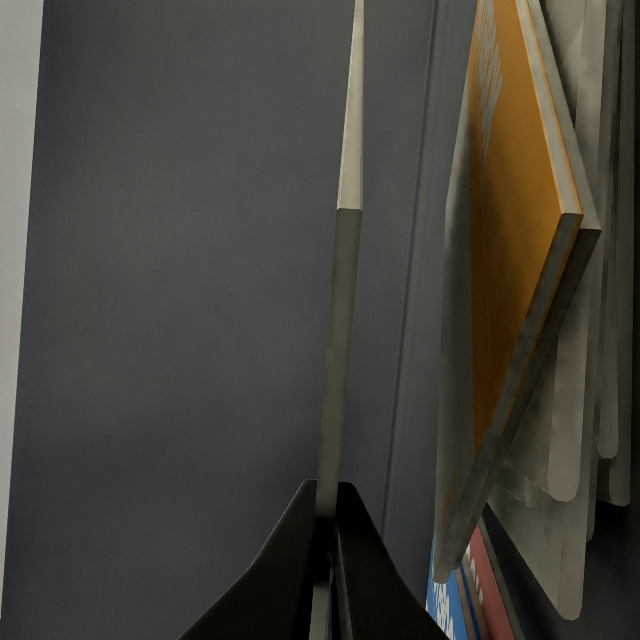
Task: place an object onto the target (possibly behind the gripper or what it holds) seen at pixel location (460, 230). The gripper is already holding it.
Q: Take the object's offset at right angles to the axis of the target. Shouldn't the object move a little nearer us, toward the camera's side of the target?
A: No

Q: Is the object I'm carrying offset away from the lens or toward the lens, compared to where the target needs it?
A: It's offset toward the lens.

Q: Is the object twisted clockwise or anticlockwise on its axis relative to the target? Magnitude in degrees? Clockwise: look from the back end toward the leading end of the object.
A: anticlockwise, 8°

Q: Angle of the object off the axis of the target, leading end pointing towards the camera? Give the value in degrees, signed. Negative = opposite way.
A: -8

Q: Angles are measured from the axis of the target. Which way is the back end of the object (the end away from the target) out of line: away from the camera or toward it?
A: Toward it

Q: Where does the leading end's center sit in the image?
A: (346, 261)

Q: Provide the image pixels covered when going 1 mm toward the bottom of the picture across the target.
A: 2.9

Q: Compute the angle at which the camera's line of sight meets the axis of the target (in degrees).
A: 85°

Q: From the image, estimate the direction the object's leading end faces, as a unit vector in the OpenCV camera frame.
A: [1.00, 0.06, -0.03]

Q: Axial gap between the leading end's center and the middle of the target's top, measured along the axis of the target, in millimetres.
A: 36.7 mm

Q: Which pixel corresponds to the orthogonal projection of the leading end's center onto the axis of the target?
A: (356, 223)

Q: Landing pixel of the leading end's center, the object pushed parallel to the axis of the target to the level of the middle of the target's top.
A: (461, 270)
